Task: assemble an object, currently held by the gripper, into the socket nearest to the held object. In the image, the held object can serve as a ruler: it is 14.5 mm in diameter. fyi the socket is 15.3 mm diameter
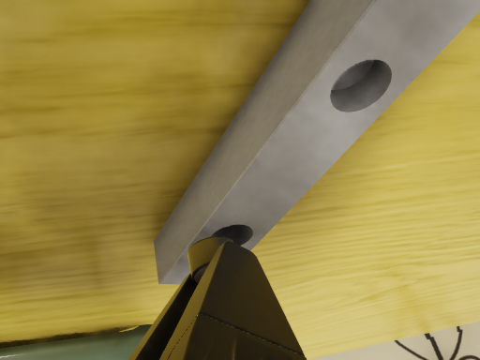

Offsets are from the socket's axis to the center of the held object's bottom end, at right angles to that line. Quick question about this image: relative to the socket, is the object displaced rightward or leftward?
It's displaced leftward.

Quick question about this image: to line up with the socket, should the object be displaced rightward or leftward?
It should be displaced rightward.

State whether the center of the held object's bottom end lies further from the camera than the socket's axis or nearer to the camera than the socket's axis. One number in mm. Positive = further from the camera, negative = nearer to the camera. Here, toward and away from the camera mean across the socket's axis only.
-11
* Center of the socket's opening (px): (231, 237)
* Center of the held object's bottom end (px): (210, 248)
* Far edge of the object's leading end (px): (213, 259)
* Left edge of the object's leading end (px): (187, 254)
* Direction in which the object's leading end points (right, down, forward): [-0.24, -0.76, 0.61]
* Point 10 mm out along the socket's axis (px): (238, 263)
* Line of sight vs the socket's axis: 60 deg
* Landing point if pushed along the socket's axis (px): (206, 226)
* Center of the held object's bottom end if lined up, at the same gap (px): (236, 258)
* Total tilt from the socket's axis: 1 deg
